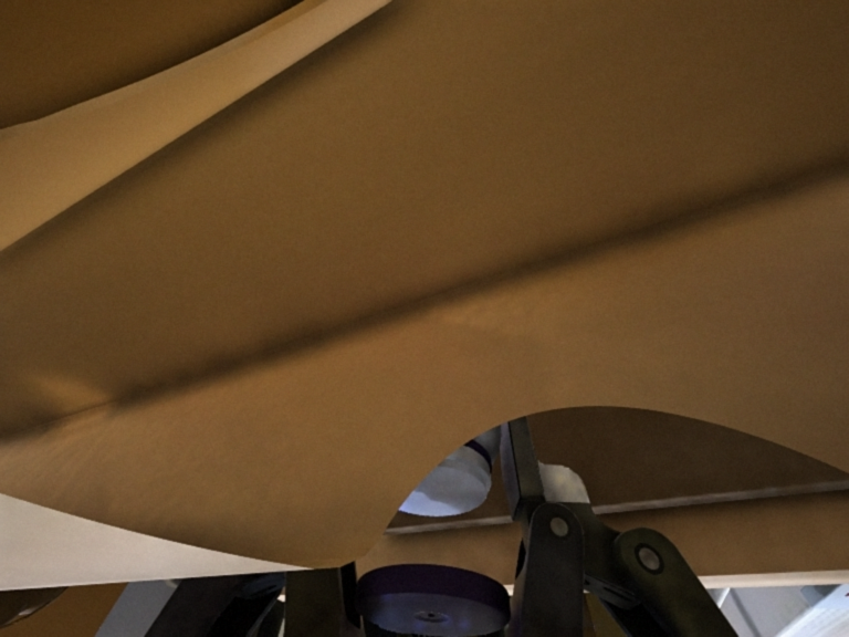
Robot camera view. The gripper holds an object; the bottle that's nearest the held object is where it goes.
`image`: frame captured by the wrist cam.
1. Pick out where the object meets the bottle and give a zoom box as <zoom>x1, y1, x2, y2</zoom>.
<zoom>330, 407, 560, 637</zoom>
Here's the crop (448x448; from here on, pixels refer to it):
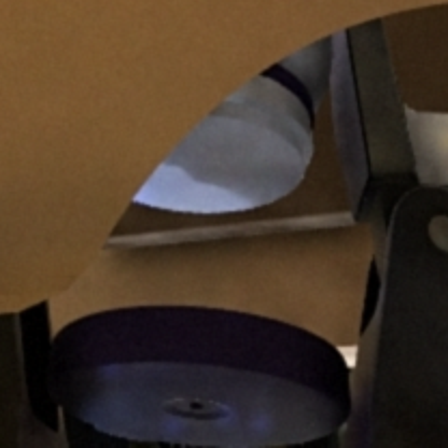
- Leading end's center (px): (195, 360)
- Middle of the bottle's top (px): (195, 169)
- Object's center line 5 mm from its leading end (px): (193, 411)
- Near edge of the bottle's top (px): (197, 113)
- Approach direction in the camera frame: [0.05, -0.60, 0.80]
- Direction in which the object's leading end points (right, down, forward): [0.06, -0.56, 0.82]
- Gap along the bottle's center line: 22.8 mm
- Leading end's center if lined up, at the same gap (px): (188, 353)
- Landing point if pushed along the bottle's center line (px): (200, 178)
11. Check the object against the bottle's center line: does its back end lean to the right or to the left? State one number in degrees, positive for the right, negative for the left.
0
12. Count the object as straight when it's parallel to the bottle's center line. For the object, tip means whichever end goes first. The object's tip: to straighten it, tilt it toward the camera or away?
Toward, by 3°.
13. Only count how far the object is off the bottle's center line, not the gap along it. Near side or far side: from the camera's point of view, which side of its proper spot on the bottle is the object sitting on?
Far side
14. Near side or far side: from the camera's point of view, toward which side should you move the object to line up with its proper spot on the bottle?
Near side
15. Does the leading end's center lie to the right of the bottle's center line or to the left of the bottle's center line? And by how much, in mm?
0.9 mm right
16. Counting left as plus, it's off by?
-0.9 mm
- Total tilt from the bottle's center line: 3°
